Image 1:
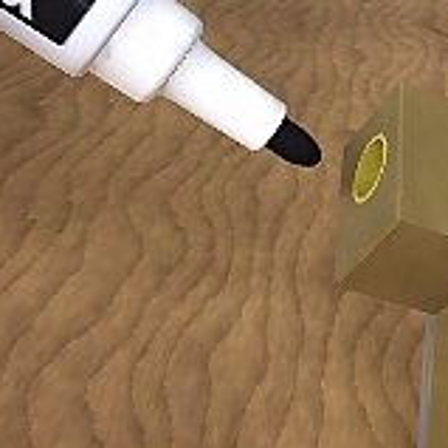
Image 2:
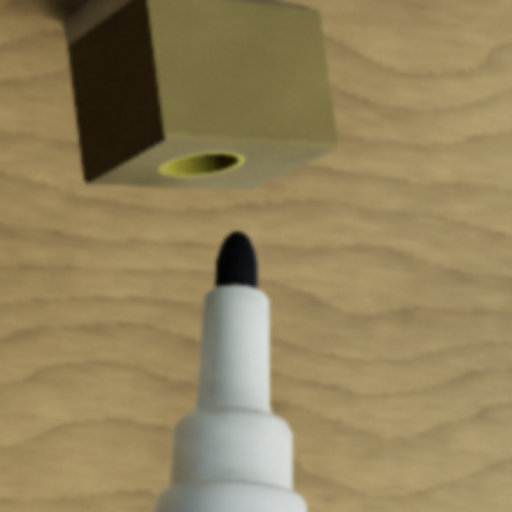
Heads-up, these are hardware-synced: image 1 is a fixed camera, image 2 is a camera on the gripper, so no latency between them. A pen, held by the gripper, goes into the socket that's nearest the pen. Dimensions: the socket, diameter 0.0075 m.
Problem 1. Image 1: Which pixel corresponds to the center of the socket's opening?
[369, 168]
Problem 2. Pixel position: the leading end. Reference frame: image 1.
[319, 161]
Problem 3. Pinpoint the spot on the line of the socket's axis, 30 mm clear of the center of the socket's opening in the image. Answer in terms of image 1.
[132, 87]
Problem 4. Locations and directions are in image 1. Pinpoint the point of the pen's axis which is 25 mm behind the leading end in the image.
[139, 39]
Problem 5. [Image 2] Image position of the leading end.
[237, 232]
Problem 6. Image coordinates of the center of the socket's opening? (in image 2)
[201, 164]
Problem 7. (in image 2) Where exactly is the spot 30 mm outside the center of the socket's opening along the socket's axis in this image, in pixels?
[240, 461]
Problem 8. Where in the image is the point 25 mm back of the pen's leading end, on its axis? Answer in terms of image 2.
[230, 472]
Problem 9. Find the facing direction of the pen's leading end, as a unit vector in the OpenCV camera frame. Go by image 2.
[0.02, -0.94, 0.34]
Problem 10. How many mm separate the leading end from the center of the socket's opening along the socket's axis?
7.2 mm
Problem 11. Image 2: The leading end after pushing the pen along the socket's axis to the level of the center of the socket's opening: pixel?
[228, 162]
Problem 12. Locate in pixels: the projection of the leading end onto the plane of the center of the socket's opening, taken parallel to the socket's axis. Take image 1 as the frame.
[373, 179]
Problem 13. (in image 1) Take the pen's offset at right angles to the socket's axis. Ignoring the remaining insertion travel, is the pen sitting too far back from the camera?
No.
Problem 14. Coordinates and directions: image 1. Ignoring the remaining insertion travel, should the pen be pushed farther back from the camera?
Yes.
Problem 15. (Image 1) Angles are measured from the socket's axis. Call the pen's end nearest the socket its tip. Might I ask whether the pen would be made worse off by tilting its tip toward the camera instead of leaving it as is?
Yes
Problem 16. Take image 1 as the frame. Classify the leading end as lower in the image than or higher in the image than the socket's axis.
lower
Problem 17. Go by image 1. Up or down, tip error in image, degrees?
Down 15°
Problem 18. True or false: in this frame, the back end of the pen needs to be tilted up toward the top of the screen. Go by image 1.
False
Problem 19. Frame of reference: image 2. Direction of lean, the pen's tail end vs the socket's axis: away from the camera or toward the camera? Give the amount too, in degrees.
toward, 13°
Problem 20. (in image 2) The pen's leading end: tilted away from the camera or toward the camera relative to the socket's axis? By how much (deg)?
away, 13°
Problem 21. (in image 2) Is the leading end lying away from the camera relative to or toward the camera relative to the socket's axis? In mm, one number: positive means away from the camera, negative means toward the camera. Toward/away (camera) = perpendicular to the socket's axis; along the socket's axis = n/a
0.5
